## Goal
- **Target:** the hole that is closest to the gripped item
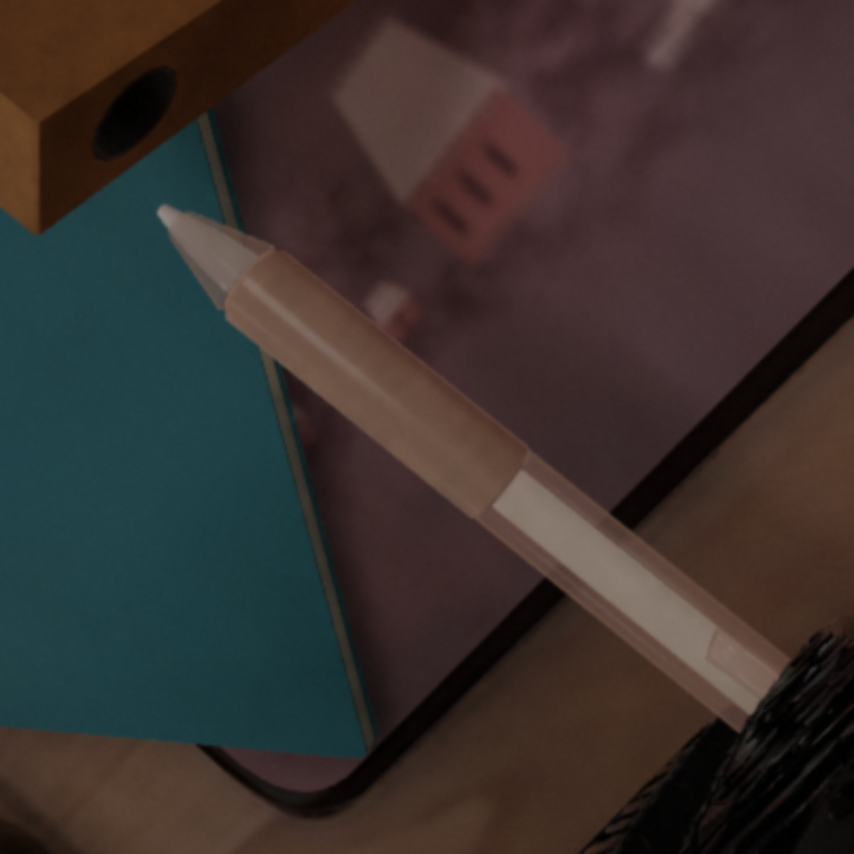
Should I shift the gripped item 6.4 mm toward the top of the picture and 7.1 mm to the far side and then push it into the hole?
Not yet. That move goes the wrong way. Shift the gripped item 6.4 mm toward the top of the picture and 7.1 mm to the near side. Then slide it straight in.

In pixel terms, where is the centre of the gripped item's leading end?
(161, 208)

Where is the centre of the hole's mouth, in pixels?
(135, 114)

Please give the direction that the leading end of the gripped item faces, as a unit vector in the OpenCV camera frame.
[-0.78, -0.62, 0.07]

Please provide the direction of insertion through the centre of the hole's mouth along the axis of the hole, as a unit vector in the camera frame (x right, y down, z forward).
[-0.77, -0.63, 0.08]

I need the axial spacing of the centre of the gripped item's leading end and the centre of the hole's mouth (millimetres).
6.7

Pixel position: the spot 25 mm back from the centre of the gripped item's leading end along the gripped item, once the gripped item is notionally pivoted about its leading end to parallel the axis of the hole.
(324, 344)

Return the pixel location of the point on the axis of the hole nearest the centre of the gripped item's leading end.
(180, 151)

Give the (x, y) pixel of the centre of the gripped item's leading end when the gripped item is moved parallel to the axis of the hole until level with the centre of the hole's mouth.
(118, 173)

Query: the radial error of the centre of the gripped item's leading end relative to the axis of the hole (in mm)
9.6
